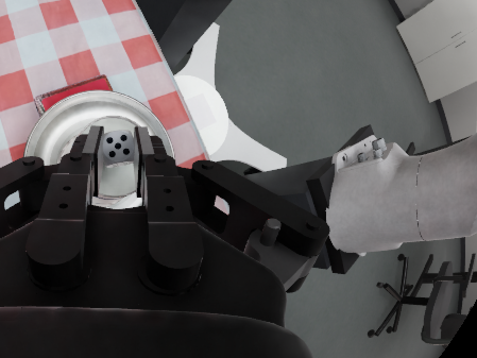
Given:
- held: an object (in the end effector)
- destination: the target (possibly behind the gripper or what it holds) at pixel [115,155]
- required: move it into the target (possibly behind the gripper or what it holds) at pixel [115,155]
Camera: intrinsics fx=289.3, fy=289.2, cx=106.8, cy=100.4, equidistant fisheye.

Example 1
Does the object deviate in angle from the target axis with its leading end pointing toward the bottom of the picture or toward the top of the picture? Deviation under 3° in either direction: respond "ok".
ok
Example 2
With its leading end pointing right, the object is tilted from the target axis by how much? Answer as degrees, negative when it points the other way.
12.3
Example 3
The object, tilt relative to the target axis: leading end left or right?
right
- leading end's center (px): [118, 151]
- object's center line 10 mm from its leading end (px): [118, 148]
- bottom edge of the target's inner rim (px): [115, 195]
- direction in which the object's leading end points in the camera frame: [0.04, 0.34, 0.94]
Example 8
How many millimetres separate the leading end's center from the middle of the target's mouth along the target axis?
Can't tell exactly when looking along the axis: probably 5 to 24 mm. A side view would help.
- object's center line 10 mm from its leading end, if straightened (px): [122, 148]
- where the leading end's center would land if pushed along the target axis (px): [113, 155]
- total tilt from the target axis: 12.4°
